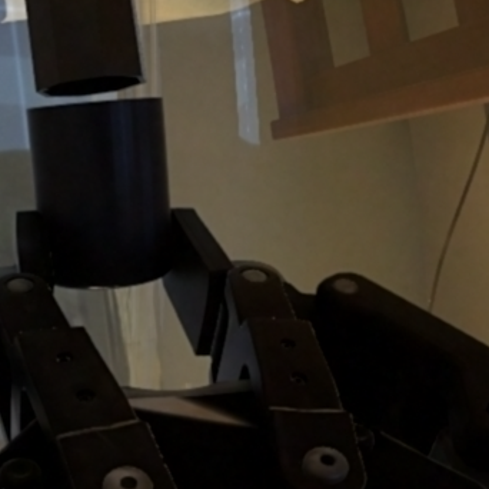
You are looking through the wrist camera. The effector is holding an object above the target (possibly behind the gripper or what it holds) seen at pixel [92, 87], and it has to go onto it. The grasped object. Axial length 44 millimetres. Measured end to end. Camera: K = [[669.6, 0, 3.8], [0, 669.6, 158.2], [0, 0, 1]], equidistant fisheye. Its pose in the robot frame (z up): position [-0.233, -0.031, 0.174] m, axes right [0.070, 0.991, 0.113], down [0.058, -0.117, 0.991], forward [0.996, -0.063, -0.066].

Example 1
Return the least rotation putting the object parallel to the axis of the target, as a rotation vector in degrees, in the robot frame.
[-2, -6, 0]
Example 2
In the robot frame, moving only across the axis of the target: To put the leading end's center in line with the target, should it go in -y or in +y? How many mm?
+y, 0.1 mm
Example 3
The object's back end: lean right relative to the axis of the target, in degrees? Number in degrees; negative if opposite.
-2
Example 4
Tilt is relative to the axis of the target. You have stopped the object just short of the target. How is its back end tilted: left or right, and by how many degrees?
Left, 2°
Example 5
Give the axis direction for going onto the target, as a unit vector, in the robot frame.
[0.00, 0.00, -1.00]
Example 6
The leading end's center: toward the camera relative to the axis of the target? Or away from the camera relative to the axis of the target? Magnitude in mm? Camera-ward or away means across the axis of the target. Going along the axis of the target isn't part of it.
Can't tell exactly from this view: somewhere between 3.0 mm toward and 7.0 mm away. A closer look or another angle would help.
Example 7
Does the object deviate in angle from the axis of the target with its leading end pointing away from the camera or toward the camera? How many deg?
Toward, 6°
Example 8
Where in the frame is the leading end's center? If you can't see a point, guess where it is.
[94, 103]
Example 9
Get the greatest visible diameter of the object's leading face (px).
137 px
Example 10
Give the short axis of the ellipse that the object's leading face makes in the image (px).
4 px
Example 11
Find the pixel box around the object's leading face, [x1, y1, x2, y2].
[25, 96, 162, 109]
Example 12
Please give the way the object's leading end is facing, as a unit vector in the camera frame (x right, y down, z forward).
[-0.09, -1.00, -0.05]
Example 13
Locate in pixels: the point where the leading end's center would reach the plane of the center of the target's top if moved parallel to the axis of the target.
[92, 86]
